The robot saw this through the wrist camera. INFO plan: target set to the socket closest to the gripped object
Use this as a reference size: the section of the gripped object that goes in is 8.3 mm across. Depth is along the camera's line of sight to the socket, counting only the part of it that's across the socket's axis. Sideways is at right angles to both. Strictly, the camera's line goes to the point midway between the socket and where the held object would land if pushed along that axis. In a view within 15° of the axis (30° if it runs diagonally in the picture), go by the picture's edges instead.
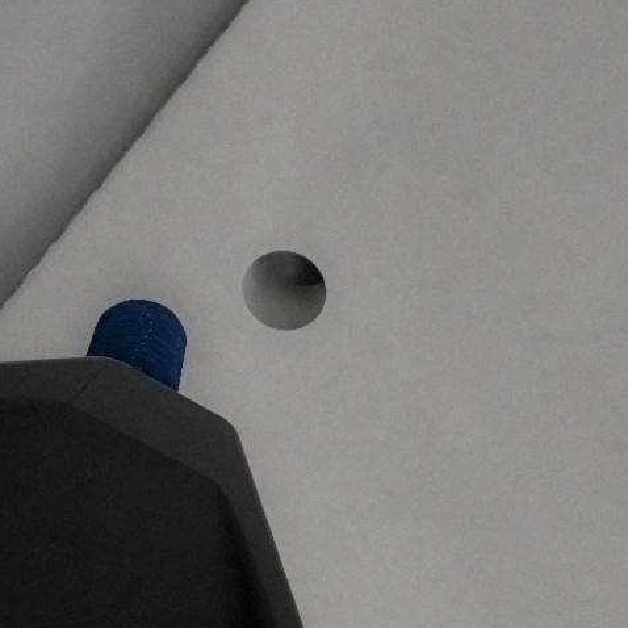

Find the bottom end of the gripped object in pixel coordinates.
(140, 338)

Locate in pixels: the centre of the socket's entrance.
(283, 291)

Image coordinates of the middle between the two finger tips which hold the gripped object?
(100, 464)

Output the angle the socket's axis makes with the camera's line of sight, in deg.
22°

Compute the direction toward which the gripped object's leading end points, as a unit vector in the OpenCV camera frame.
[0.13, -0.47, 0.87]

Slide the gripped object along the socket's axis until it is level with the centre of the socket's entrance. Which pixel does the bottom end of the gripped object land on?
(208, 246)

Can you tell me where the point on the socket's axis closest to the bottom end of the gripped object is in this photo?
(231, 394)

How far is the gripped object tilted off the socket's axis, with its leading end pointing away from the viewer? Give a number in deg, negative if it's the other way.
-1

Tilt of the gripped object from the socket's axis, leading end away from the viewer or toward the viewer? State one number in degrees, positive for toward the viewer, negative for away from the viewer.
1

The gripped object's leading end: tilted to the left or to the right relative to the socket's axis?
left

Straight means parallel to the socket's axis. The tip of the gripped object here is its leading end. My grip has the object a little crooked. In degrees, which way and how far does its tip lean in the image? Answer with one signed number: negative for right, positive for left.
11°
